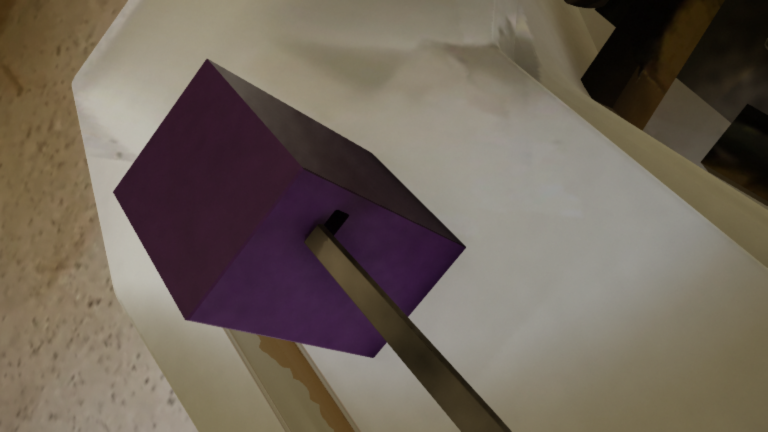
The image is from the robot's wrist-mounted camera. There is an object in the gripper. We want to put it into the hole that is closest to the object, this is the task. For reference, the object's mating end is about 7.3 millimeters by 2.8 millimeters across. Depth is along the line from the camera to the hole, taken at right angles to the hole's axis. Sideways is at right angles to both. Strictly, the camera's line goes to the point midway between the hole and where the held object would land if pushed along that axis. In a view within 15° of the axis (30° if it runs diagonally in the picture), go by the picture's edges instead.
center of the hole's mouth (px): [330, 227]
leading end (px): [313, 233]
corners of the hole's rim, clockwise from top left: [336, 208], [350, 215], [325, 245], [311, 240]
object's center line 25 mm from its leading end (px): [379, 309]
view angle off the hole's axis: 51°
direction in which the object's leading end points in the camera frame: [-0.64, -0.69, 0.35]

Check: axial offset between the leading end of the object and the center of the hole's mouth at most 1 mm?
yes
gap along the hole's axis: 1 mm
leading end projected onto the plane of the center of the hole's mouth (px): [311, 231]

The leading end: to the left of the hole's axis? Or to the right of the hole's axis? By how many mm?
4 mm left

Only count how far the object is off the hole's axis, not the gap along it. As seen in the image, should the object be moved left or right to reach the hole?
Right

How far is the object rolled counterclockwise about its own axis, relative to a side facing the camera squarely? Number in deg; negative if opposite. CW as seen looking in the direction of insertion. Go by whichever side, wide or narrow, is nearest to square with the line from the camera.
+26

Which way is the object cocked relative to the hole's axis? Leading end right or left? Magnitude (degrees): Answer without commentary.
1° left

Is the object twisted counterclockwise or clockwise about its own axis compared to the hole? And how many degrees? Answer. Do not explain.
7° counterclockwise

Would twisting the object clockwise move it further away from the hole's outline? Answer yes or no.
No

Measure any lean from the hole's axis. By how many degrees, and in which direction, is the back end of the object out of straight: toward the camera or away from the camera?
16°, away from the camera

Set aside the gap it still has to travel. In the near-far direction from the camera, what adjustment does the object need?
Move it farther from the camera.

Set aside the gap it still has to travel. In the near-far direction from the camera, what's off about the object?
It's too near the camera.
